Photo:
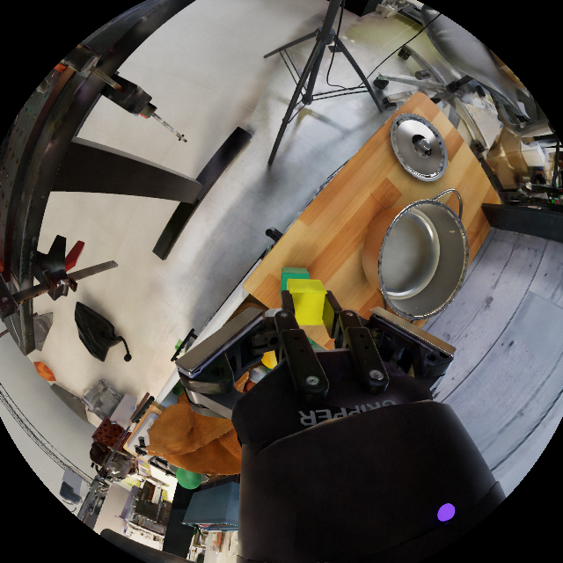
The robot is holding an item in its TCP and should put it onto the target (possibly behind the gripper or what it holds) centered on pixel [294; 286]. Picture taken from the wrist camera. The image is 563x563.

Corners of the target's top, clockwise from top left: (281, 272), (309, 274), (307, 300), (280, 298)
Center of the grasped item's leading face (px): (302, 294)
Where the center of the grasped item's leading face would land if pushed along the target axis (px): (299, 282)
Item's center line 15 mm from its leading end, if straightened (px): (304, 299)
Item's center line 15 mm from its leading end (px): (304, 301)

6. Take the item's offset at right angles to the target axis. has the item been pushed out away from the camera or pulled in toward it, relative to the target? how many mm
pulled in toward the camera, 3.0 mm

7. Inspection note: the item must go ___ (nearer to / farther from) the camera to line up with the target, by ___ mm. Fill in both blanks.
Farther from, 3.0 mm

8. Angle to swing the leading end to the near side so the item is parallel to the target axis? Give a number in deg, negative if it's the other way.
-6

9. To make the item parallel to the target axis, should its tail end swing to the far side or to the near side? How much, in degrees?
6° to the near side
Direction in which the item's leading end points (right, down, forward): [-0.04, -0.36, 0.93]
